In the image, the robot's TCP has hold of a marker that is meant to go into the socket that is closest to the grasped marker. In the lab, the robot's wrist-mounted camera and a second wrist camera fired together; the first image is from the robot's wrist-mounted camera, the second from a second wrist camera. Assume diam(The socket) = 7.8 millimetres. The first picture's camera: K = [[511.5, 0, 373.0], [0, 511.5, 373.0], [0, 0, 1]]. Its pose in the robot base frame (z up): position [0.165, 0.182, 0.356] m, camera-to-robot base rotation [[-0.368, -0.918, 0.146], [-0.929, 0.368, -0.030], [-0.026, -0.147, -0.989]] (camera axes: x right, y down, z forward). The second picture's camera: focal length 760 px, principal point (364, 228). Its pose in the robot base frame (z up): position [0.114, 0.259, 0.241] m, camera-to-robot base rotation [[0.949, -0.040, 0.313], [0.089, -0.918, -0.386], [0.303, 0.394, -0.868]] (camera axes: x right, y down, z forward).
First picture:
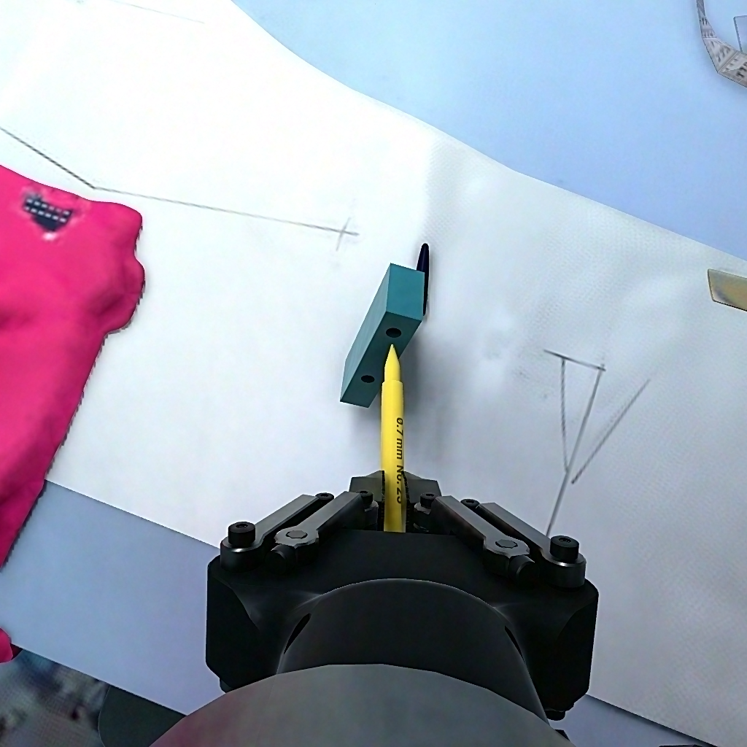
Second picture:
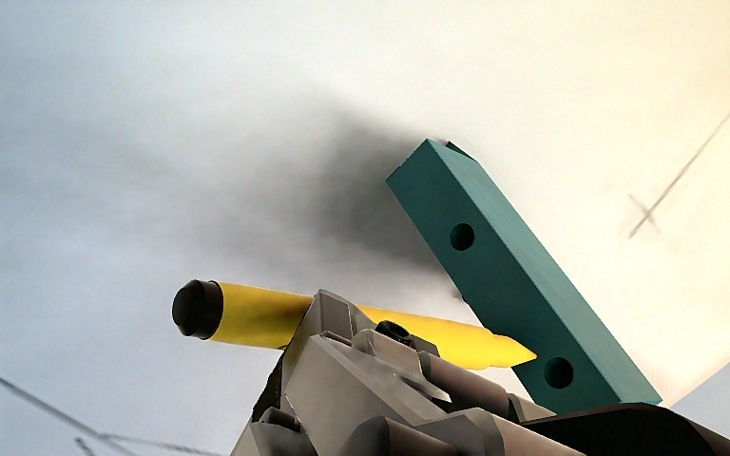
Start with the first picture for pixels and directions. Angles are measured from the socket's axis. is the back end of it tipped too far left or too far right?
right

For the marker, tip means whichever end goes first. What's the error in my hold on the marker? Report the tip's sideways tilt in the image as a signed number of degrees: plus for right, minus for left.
-4°

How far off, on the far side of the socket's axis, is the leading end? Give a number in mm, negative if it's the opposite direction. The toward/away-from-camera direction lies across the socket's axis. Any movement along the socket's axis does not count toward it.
6.2

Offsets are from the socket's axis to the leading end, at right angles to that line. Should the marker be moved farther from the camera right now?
No

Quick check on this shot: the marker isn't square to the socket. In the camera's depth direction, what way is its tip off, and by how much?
Toward the camera, 10°

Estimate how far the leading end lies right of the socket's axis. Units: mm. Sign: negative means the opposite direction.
-0.2
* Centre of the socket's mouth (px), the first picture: (393, 332)
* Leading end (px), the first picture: (392, 344)
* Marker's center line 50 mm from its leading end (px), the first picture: (392, 439)
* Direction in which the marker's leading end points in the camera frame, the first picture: [0.01, -0.92, 0.40]
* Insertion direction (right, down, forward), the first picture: [0.09, -0.83, 0.55]
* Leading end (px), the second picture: (535, 356)
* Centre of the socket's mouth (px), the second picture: (558, 372)
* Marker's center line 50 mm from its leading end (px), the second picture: (394, 336)
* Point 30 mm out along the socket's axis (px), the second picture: (502, 370)
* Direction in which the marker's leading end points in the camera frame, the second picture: [0.74, 0.19, 0.65]
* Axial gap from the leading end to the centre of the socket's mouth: 2.4 mm
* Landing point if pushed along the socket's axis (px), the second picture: (539, 356)
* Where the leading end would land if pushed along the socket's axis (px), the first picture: (392, 340)

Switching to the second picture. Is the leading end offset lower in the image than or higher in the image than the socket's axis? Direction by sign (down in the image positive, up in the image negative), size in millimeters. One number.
-3.7

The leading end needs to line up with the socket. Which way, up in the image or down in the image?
Down

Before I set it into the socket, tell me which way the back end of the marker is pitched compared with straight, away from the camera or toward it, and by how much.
Away from the camera by 11°
